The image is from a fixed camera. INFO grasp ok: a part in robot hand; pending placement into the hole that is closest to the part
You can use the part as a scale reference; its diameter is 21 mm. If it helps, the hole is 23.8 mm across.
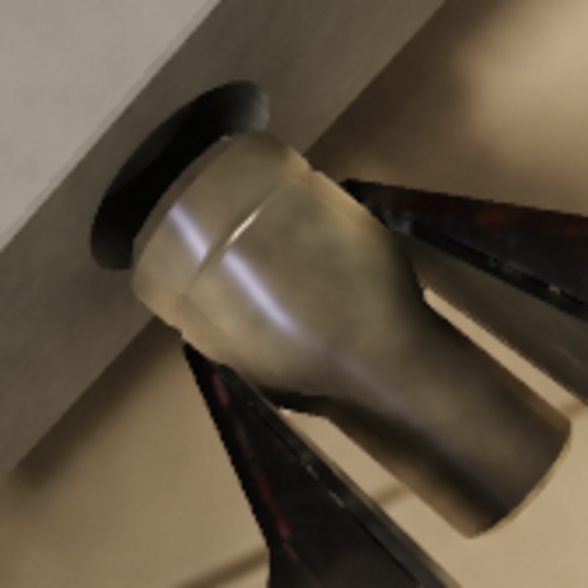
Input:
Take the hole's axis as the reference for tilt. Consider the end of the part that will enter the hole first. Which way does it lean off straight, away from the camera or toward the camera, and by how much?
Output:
Toward the camera, 6°

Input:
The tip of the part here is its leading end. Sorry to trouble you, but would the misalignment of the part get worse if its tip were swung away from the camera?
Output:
No

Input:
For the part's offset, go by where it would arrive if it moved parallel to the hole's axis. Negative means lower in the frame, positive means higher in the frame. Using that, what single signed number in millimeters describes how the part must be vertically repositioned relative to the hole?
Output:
+1 mm

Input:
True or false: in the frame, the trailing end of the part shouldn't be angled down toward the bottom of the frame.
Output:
False

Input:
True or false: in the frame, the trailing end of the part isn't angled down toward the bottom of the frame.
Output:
True

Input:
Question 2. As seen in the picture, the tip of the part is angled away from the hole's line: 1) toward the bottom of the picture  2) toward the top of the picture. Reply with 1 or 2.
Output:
1
